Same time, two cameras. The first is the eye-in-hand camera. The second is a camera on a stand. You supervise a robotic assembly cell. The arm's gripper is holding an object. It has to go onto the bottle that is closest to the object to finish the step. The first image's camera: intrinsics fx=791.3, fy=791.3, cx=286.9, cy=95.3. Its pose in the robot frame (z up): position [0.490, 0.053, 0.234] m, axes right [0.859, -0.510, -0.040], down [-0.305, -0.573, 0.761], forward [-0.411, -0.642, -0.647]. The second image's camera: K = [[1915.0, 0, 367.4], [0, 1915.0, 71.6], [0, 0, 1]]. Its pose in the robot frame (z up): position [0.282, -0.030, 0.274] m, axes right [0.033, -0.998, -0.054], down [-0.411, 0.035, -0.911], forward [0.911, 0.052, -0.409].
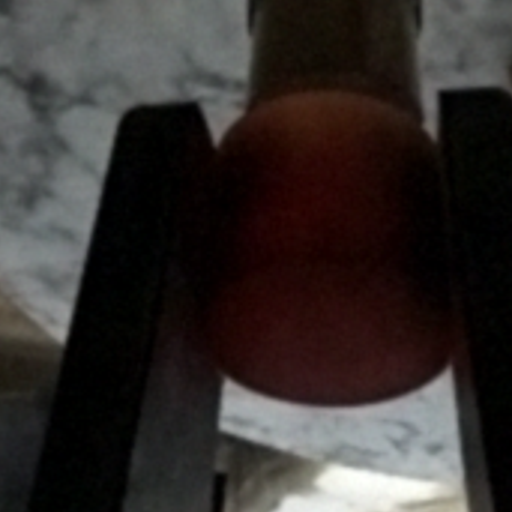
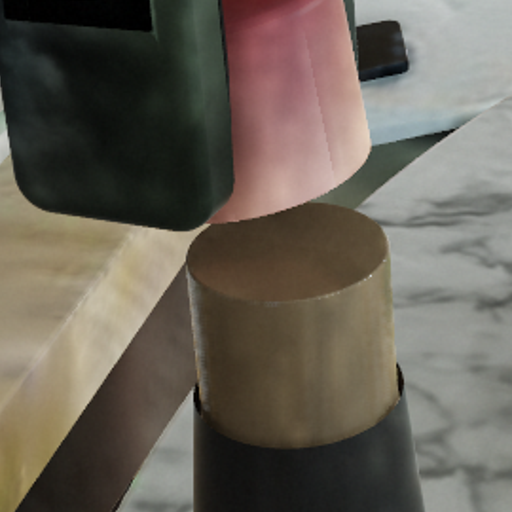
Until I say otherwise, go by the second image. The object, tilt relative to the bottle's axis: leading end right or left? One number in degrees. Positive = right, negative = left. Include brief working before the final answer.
Leading end at (252, 168)
10 mm back along its center line: (230, 78)
If it were straight, that would be at (244, 79)
The difference has a component of 14.2 px left
At about 9.99 px/mm, that's 14.2 / 9.99 = 1.4 mm
Its back end leans asin(1.4 / 10) = 8° that way, so its leading end points right
Final answer: 8
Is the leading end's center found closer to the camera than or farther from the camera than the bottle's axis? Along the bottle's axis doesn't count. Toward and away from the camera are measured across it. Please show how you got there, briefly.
The second image: leading end at (252, 168), bottle at (287, 248)
The first image: leading end at (327, 179), bottle at (333, 130)
Let g be the gap along the axis, d the offset away from the second image's camera, and s the offset to the right in the second image
s ≈ -2.9 mm
In the second image it looks 8.5 mm out along the axis: 0.87 g + 0.49 d = 8.5
In the first image it looks -0.7 mm across the axis (right is positive): 0.82 d + 0.57 s = -0.7
Solving: g = 9.1 mm, d = 1.2 mm
Final answer: Farther
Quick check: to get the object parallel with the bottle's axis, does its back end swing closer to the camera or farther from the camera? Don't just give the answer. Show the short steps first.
Leading end at (252, 168)
10 mm back along its center line: (230, 78)
If it were straight, that would be at (244, 79)
The difference has a component of 2.8 px farther from the camera
At about 4.06 px/mm, that's 2.8 / 4.06 = 0.7 mm
Its back end leans asin(0.7 / 10) = 4° that way, so its leading end points closer to the camera
Final answer: Closer
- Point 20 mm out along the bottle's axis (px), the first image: (333, 286)
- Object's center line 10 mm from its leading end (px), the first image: (323, 254)
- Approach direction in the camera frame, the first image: [0.04, -0.76, 0.65]
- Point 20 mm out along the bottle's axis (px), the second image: (273, 73)
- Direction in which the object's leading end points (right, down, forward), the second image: [0.20, 0.92, 0.35]
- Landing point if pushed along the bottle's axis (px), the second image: (259, 245)
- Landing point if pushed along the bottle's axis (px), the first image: (327, 113)
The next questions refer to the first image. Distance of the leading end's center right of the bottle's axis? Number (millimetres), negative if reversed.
-0.7
